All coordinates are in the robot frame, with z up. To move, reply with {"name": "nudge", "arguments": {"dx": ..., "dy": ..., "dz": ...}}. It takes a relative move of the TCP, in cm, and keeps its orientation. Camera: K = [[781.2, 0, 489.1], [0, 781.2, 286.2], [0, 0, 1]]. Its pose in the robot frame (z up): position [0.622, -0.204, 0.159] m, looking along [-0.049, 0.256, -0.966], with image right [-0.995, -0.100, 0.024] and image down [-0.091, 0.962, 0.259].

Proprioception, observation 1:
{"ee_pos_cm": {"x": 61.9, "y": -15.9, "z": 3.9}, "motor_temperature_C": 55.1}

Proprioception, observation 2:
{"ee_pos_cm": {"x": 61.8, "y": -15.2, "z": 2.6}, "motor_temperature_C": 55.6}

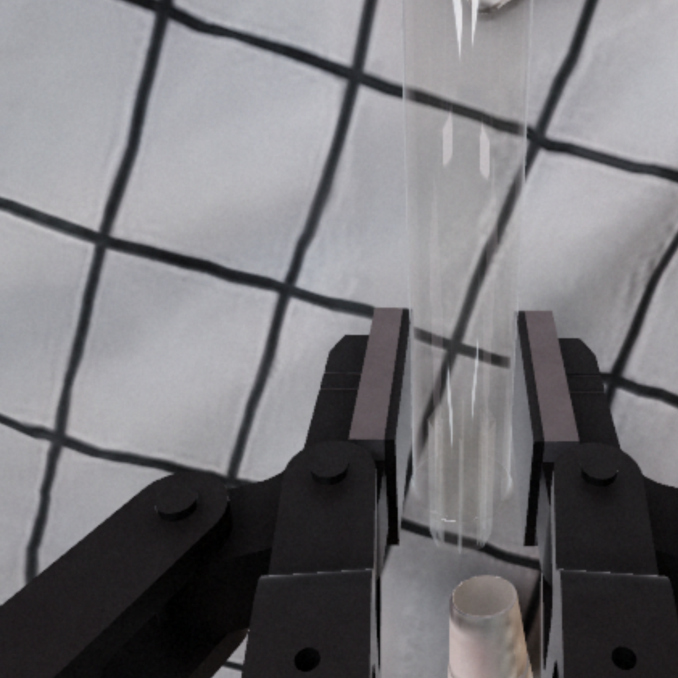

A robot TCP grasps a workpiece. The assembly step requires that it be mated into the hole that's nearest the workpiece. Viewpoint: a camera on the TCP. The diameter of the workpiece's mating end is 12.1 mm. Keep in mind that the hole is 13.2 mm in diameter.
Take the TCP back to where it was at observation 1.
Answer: {"name": "nudge", "arguments": {"dx": 0.1, "dy": -0.7, "dz": 1.3}}
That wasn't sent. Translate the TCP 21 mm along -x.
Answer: {"name": "nudge", "arguments": {"dx": -2.1, "dy": 0.0, "dz": 0.0}}
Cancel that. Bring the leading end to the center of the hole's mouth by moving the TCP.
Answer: {"name": "nudge", "arguments": {"dx": -0.7, "dy": 1.7, "dz": -0.3}}
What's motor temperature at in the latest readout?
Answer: 55.6 C
